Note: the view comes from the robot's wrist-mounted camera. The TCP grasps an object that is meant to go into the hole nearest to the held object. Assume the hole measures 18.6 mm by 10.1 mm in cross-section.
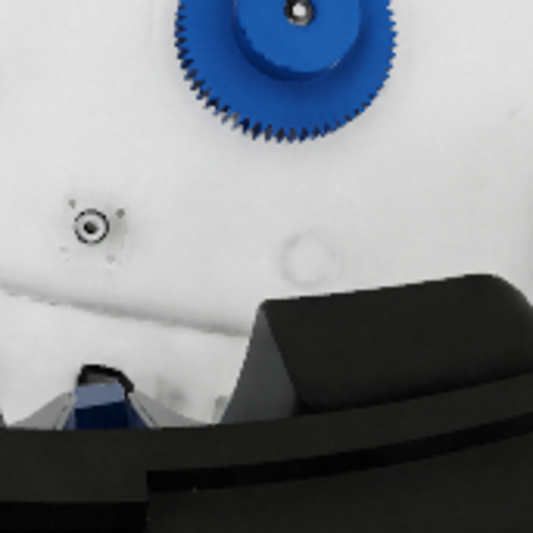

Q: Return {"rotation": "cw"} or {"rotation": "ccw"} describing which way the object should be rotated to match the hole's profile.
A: {"rotation": "cw"}

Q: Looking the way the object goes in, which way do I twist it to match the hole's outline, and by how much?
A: Clockwise, 22°

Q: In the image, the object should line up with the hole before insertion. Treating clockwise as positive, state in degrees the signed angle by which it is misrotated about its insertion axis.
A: -22°

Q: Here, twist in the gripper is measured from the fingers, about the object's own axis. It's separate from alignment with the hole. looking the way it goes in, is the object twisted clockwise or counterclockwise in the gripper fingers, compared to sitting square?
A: counterclockwise

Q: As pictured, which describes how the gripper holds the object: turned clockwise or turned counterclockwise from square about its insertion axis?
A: It's held turned counterclockwise from square.

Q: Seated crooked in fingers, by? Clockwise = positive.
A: -10°
